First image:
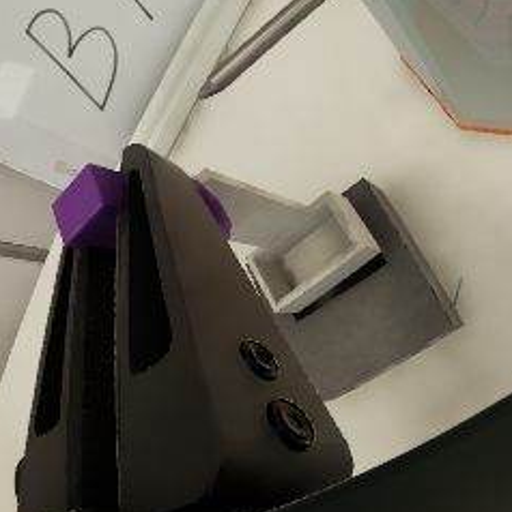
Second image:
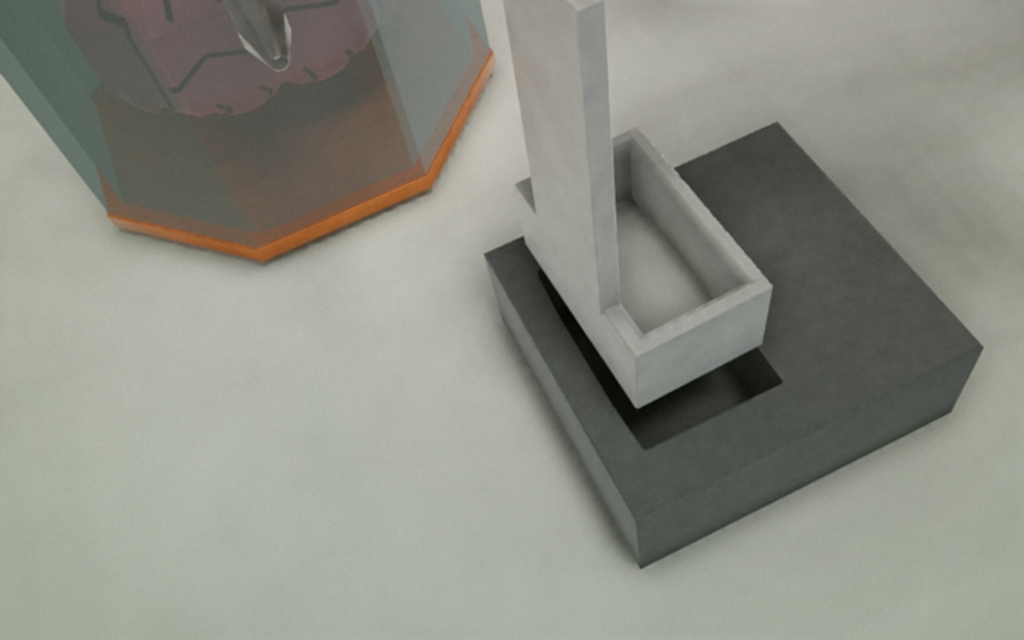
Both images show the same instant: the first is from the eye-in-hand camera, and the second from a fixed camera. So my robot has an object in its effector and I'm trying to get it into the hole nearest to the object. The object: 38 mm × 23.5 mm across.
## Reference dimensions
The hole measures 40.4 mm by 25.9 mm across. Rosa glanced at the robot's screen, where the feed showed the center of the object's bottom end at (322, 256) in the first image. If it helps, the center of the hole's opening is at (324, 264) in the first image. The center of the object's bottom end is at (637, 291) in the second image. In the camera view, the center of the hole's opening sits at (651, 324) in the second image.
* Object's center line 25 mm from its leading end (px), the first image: (288, 249)
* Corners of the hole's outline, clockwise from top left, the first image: (268, 264), (351, 204), (387, 263), (296, 322)
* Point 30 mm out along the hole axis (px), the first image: (284, 255)
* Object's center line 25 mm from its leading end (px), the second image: (635, 193)
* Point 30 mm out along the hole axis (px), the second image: (646, 212)
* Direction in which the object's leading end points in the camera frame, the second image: [0.12, 0.54, 0.83]
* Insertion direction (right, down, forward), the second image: [0.14, 0.54, 0.83]
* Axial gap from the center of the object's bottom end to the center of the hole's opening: 6.7 mm
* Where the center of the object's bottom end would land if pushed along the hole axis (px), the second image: (639, 313)
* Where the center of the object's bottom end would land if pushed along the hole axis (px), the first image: (330, 258)
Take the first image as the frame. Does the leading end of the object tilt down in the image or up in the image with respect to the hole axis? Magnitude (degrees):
1 degree up
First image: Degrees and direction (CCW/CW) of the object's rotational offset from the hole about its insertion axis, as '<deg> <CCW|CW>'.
2 CCW
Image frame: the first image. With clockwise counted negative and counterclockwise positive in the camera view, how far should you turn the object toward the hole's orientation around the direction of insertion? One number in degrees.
-2°
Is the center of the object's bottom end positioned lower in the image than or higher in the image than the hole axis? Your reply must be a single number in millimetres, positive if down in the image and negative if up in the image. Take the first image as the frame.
-2.6
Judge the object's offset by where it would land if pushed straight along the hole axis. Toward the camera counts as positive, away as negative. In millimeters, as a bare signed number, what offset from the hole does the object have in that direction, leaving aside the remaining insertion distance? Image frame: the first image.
1.7
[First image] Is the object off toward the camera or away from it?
toward
